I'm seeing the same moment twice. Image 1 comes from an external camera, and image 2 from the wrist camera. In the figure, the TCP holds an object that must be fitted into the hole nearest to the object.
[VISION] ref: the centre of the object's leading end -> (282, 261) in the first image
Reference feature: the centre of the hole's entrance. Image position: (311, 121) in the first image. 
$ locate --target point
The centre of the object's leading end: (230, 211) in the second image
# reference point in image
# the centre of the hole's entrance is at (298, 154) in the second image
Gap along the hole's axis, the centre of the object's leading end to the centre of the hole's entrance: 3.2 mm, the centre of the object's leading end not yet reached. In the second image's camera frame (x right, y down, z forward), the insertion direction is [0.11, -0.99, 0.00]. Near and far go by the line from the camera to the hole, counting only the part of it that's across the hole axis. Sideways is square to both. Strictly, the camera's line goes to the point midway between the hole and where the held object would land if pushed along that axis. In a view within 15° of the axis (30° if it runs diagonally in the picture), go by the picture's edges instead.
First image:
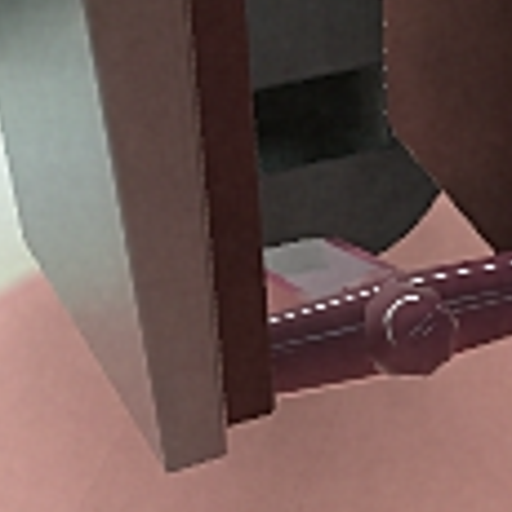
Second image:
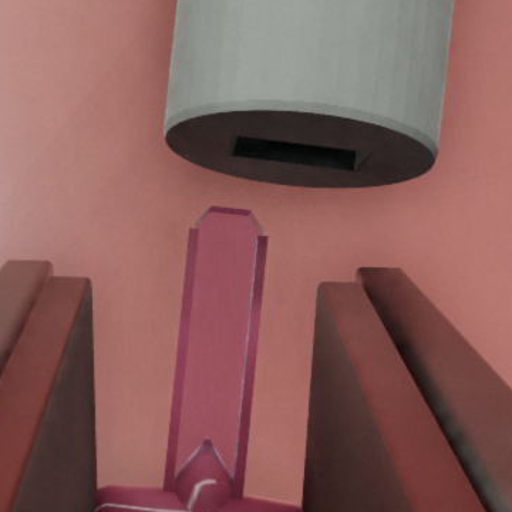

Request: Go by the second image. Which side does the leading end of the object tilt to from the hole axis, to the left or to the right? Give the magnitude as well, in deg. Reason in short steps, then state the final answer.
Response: Leading end at (230, 211)
20 mm back along its center line: (206, 454)
If it were straight, that would be at (204, 453)
The difference has a component of 2.2 px to the right
At about 12.26 px/mm, that's 2.2 / 12.26 = 0.2 mm
Its rear end leans asin(0.2 / 20) = 1° that way, so its leading end points to the left
So: 1° left
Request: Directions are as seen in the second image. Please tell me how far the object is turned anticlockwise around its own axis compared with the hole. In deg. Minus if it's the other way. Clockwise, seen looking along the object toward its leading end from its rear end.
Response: 2
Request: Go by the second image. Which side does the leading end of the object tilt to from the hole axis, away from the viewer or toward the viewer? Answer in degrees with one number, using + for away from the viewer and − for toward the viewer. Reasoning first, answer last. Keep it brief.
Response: If it were straight, the object would be seen about 78° from end-on
It's seen about 76° from end-on
Its rear end leans 78 - 76 = 2° toward the viewer, so its leading end points away from the viewer
So: 2
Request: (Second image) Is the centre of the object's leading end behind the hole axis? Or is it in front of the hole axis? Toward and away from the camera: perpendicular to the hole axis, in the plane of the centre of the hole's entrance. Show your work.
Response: The second image: leading end at (230, 211), hole at (298, 154)
The first image: leading end at (282, 261), hole at (311, 121)
Let g be the gap along the axis, d the offset away from the second image's camera, and s the offset to the right in the second image
s ≈ -4.8 mm
In the second image it looks 5.0 mm out along the axis: 0.96 g + 0.26 d + 0.01 s = 5.0
In the first image it looks 8.7 mm across the axis (down is positive): 0.73 d - 0.68 s = 8.7
Solving: g = 3.2 mm, d = 7.4 mm
So: behind
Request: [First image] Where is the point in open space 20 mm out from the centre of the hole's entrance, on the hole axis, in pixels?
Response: (400, 165)
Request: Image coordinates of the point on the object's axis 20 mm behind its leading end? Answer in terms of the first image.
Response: (368, 309)
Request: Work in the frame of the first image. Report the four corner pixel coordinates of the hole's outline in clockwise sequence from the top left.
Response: (232, 95), (376, 64), (389, 146), (246, 177)
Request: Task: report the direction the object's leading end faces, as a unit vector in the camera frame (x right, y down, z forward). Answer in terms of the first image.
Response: [-0.22, -0.22, 0.95]
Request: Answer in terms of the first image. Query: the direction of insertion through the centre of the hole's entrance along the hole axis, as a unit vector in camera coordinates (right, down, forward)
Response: [-0.22, -0.26, 0.94]
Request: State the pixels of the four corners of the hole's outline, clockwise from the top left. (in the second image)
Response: (237, 136), (369, 152), (353, 170), (231, 155)
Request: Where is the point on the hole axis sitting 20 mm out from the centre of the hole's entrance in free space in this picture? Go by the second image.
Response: (269, 422)
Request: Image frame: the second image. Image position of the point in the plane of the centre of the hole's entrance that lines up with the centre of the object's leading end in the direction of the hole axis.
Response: (234, 172)
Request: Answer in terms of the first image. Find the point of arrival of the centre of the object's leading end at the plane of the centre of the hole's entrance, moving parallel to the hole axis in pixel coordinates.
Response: (270, 253)
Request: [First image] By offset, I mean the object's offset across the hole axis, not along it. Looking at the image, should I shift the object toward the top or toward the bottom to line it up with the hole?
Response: Shift it toward the top of the image.
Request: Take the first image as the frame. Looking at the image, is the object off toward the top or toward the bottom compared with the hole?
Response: It's off toward the bottom of the image.
